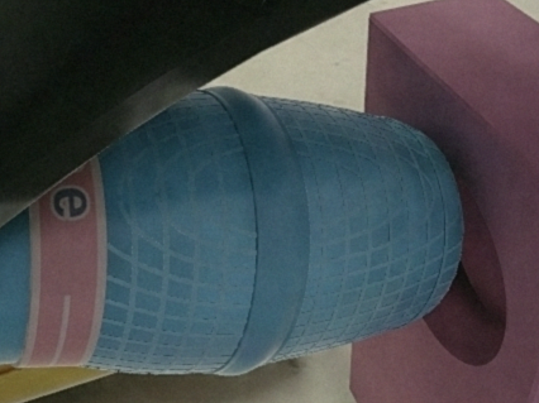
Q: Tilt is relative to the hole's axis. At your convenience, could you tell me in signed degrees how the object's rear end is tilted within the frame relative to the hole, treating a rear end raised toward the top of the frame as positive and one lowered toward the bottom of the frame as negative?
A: +9.5°

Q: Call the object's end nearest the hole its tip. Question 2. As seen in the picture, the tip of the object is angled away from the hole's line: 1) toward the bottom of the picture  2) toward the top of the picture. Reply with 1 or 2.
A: 1

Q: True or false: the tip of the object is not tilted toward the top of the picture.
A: True

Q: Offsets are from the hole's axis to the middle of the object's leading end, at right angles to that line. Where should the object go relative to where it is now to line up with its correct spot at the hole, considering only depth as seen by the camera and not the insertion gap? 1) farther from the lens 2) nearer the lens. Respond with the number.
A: 1

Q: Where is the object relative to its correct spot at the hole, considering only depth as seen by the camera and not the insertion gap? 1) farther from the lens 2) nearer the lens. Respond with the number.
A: 2

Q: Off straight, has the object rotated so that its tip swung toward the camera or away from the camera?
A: Away from the camera

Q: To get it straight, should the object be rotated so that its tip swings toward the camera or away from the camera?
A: Toward the camera

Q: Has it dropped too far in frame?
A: No
